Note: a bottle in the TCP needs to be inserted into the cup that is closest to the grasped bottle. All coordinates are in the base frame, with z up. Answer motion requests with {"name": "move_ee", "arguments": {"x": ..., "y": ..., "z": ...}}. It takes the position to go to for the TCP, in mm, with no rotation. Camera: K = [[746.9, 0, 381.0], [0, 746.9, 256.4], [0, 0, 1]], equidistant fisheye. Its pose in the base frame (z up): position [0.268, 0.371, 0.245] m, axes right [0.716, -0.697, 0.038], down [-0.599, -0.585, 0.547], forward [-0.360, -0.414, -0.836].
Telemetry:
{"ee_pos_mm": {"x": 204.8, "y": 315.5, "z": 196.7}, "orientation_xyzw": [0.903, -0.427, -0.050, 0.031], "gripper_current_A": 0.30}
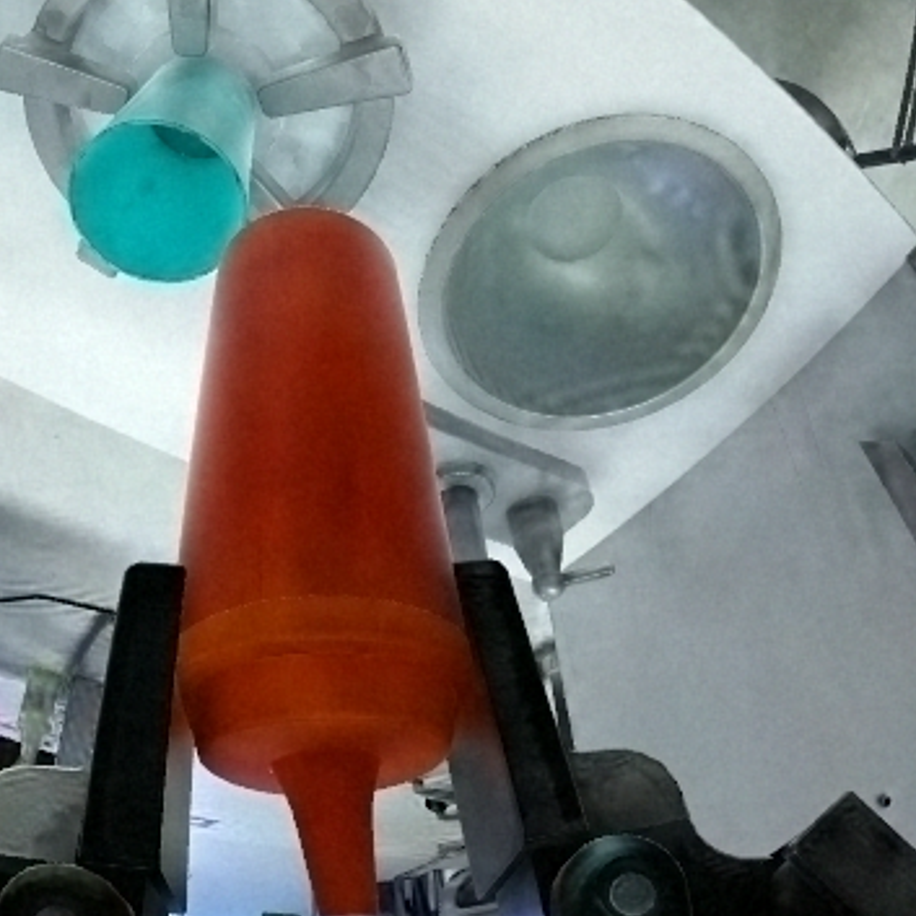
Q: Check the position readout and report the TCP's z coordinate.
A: 196.7
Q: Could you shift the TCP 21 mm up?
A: {"name": "move_ee", "arguments": {"x": 204.8, "y": 315.5, "z": 217.7}}
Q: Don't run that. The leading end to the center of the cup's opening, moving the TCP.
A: {"name": "move_ee", "arguments": {"x": 169.0, "y": 338.9, "z": 150.9}}
